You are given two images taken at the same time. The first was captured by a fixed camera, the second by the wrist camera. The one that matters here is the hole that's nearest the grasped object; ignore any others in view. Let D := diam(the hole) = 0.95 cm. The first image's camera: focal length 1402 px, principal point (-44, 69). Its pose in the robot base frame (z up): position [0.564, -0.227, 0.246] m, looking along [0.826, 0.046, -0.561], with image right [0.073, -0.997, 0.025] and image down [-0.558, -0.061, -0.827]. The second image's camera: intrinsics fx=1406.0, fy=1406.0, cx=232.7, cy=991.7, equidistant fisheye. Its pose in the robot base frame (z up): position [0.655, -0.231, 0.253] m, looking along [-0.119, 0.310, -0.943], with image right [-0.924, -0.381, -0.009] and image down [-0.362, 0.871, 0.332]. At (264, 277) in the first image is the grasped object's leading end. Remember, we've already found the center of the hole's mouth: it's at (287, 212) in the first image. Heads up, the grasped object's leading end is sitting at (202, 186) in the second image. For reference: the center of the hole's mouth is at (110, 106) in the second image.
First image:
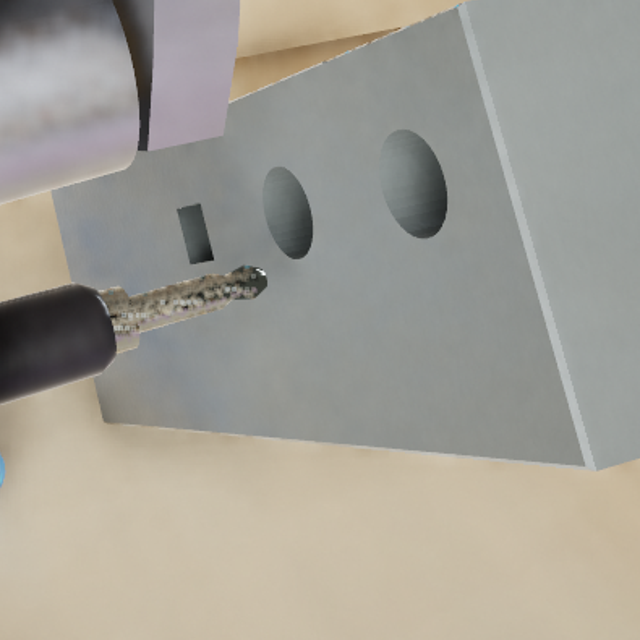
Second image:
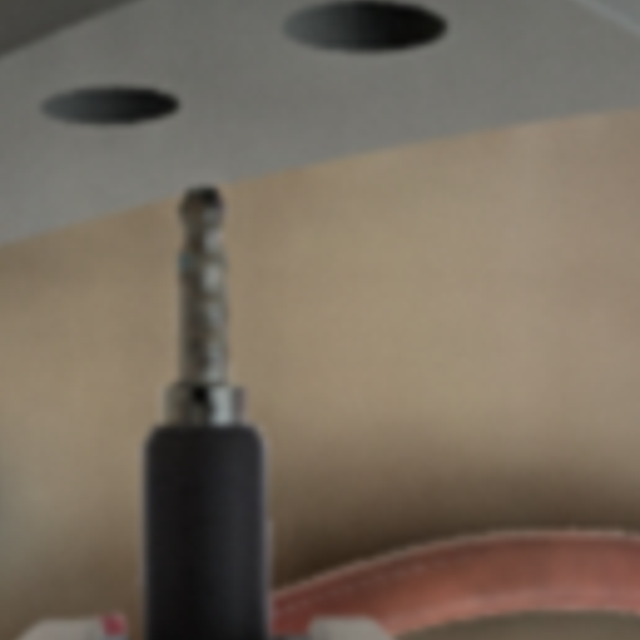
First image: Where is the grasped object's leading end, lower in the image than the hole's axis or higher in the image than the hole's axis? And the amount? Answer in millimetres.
Lower, 5.6 mm
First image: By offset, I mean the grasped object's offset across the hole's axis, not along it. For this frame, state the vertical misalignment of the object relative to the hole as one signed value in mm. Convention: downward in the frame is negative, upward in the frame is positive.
-5.6 mm
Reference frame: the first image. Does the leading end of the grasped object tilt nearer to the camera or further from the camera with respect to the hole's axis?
Nearer
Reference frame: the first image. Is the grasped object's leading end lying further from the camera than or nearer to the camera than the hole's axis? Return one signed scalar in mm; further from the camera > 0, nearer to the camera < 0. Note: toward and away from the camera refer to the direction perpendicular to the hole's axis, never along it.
-3.0
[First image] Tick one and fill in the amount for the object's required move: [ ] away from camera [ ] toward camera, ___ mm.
Away from camera, 3.0 mm
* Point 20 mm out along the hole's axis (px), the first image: (105, 252)
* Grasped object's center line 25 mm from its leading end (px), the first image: (22, 346)
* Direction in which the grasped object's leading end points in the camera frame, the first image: [0.95, -0.22, 0.23]
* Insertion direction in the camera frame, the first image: [0.95, -0.16, 0.28]
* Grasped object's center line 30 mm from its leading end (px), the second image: (205, 602)
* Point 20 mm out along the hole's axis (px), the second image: (113, 383)
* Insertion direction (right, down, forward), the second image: [-0.01, -0.94, -0.33]
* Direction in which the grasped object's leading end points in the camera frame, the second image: [-0.01, -0.92, -0.40]
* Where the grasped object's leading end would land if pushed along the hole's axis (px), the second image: (201, 110)
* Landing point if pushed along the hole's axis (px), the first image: (316, 265)
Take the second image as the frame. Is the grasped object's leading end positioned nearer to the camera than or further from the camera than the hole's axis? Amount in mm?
Further, 1.4 mm
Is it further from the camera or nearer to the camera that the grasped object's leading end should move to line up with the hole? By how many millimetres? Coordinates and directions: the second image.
Nearer, 1.4 mm
